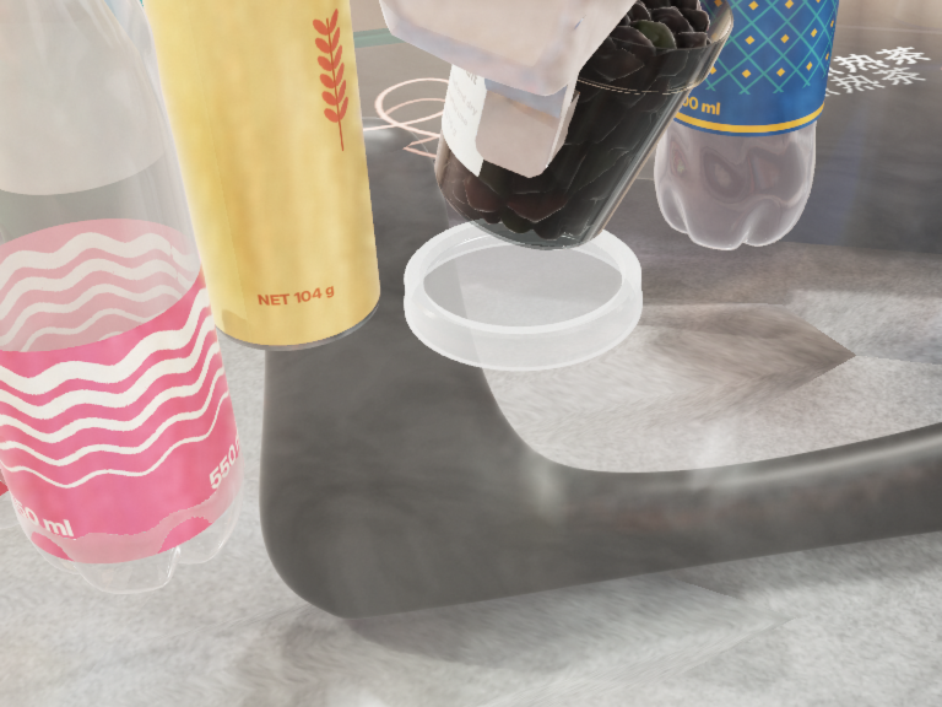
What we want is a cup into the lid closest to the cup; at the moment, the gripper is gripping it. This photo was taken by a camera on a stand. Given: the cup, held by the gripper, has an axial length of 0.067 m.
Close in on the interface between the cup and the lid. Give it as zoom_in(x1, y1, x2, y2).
zoom_in(320, 70, 700, 450)
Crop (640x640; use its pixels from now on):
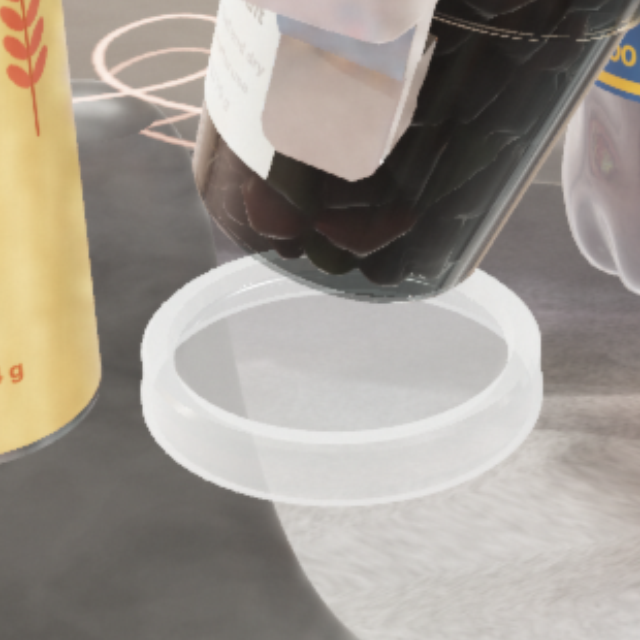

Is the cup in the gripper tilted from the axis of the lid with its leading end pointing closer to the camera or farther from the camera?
farther

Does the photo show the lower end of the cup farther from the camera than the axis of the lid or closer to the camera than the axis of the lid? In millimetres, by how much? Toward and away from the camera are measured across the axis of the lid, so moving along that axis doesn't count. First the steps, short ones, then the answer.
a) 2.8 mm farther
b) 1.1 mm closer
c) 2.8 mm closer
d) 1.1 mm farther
Leading end at (337, 206), lid at (340, 334)
Gap along the axis ≈ 23.3 mm
Pushed straight in, it lands at (339, 326)
Its miss has a component of 8.2 px farther from the camera
Scale that way ≈ 2.97 px/mm
Offset = 8.2 / 2.97 = 2.8 mm
Answer: a

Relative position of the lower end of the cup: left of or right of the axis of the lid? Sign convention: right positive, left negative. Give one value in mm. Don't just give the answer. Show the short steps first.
Leading end at (337, 206), lid at (340, 334)
Gap along the axis ≈ 23.3 mm
Pushed straight in, it lands at (339, 326)
Its miss has a component of 0.2 px left
Scale that way ≈ 5.76 px/mm
Offset = 0.2 / 5.76 = 0.0 mm
Answer: 0.0

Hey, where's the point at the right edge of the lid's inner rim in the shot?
(514, 330)

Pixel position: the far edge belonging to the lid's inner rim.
(338, 251)

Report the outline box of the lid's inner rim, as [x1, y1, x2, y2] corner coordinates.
[168, 251, 513, 431]

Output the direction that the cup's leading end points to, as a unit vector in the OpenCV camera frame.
[-0.28, 0.69, 0.67]

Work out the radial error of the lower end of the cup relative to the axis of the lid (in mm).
2.8 mm
